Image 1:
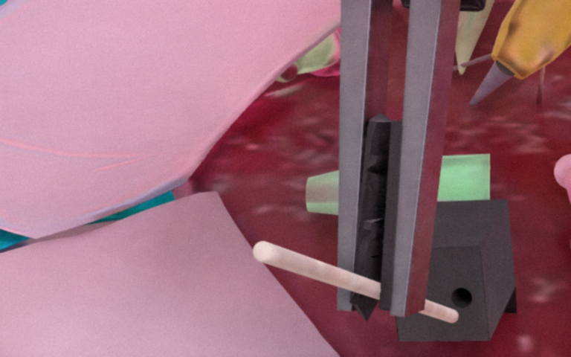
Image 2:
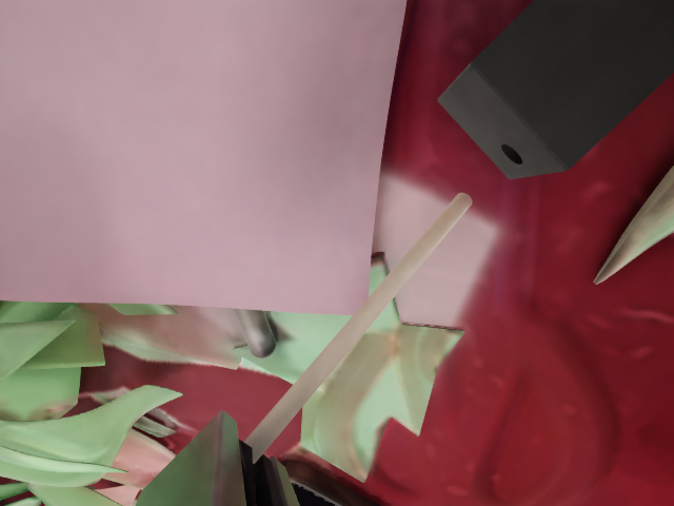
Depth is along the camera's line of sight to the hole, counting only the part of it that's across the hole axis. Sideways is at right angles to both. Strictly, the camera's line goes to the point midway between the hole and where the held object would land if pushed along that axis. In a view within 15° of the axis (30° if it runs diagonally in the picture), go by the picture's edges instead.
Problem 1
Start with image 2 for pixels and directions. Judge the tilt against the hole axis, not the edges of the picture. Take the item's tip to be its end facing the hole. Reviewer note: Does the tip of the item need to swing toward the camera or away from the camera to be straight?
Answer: The tip needs to swing 25° toward the camera.
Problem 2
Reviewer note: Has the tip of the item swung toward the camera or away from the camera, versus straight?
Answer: The tip has swung 25° away from the camera.
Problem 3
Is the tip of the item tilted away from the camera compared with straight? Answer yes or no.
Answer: yes
